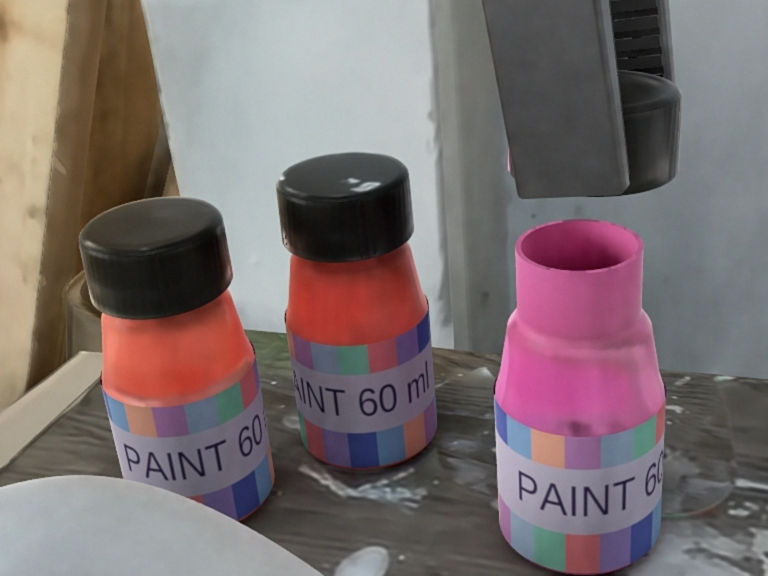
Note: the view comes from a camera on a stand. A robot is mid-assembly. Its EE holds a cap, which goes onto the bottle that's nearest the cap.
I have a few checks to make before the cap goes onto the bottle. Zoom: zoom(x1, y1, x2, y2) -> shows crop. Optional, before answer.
zoom(470, 80, 720, 330)
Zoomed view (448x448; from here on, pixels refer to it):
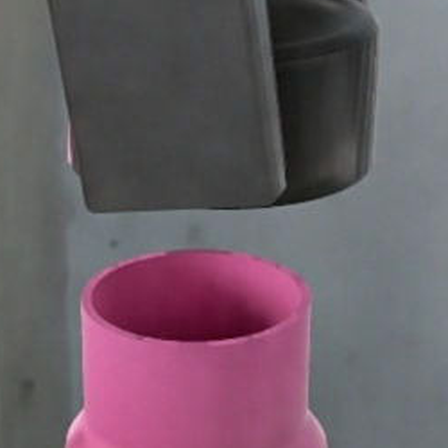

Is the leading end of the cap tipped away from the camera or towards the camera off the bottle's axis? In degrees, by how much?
Towards, 3°

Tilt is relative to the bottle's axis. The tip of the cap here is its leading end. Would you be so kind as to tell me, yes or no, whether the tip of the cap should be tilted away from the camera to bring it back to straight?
Yes

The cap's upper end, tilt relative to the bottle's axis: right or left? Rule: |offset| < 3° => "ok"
ok

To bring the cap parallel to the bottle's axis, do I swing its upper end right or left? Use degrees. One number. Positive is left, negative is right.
1
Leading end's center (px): [219, 158]
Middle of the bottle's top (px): [194, 295]
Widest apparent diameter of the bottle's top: 231 px
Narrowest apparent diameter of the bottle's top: 97 px
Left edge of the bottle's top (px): [79, 295]
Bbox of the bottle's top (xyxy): [81, 249, 311, 346]
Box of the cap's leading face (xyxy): [68, 113, 373, 210]
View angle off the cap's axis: 71°
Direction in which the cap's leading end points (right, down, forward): [0.05, 0.91, 0.42]
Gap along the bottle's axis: 19 mm
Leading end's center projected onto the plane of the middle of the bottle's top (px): [218, 299]
